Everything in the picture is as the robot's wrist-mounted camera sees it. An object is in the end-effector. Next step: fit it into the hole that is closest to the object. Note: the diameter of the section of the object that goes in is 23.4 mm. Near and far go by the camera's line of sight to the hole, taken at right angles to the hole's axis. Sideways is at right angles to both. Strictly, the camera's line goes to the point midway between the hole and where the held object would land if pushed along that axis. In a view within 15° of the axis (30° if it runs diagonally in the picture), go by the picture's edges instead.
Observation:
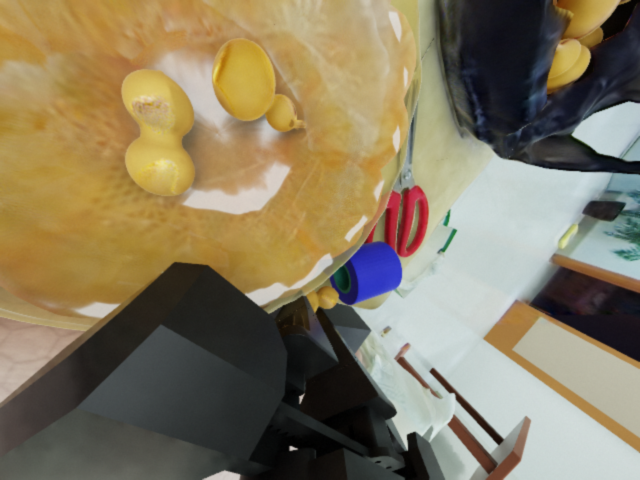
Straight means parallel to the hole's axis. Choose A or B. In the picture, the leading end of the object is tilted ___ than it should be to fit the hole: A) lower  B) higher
A
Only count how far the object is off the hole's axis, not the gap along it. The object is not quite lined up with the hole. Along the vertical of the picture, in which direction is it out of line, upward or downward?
Downward
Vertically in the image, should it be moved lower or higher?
Higher
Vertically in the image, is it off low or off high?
Low
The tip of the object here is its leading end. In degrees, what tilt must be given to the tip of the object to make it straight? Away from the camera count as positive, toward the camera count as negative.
+15°
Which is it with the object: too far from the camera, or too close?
Too close to the camera, 5 mm.
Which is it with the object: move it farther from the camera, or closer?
Move it farther from the camera, 5 mm.
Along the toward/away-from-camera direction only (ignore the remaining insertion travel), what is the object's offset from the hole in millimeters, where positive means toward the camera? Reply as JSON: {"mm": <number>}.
{"mm": 5}
